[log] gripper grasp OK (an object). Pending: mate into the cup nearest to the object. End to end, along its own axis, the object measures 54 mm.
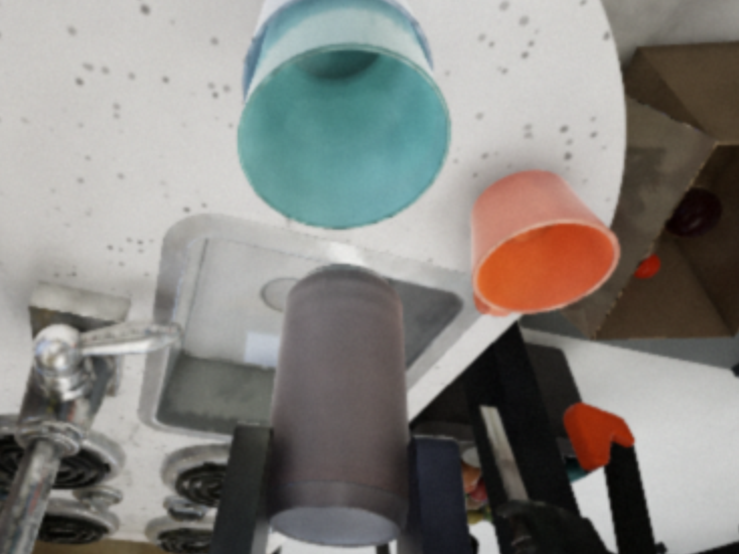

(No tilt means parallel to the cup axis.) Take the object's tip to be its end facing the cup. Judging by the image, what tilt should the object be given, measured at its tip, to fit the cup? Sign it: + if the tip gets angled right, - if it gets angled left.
-4°

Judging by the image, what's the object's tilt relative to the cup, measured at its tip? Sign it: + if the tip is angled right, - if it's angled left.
4°

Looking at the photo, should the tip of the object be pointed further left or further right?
It should be pointed further left.

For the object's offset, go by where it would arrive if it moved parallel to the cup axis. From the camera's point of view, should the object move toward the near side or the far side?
Toward the near side.

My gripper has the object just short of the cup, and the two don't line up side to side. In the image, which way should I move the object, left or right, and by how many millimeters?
Right, 1.7 mm

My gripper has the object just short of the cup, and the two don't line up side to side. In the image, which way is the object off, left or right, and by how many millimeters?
Left, 1.7 mm

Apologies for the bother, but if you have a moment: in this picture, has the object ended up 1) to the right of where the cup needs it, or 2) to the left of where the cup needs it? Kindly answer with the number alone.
2
